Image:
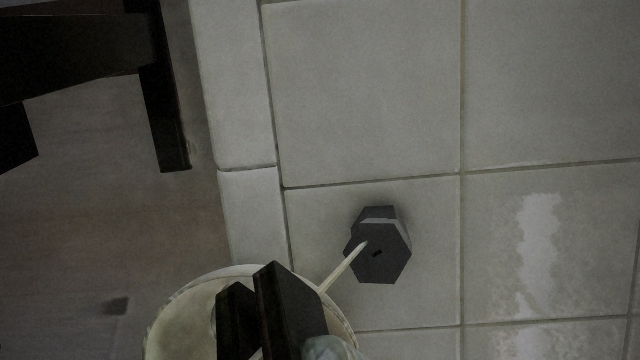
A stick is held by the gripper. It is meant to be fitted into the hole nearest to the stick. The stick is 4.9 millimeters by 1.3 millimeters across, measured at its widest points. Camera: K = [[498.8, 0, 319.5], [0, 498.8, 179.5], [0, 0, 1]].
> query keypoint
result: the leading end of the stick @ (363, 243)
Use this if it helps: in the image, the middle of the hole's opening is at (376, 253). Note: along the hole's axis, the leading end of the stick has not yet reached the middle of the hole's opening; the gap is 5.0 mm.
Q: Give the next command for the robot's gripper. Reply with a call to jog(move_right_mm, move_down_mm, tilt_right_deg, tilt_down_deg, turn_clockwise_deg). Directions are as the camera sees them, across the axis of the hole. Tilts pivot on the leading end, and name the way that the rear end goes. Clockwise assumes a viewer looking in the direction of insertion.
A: jog(6.3, 5.5, 4, -4, -1)
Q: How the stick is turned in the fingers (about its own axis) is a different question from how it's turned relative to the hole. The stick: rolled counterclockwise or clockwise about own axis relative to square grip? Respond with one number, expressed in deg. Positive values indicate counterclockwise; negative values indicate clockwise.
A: -3.2
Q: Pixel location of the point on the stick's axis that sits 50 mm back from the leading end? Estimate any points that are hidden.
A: (344, 264)
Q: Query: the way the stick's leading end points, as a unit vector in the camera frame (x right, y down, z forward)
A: [0.25, -0.05, 0.97]
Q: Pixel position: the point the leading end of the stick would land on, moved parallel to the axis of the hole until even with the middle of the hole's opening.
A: (364, 242)
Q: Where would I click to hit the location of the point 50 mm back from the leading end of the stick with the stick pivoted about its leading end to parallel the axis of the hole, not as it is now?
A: (351, 256)
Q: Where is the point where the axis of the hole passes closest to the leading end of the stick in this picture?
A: (375, 254)
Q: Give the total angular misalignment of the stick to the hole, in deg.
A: 5.3°
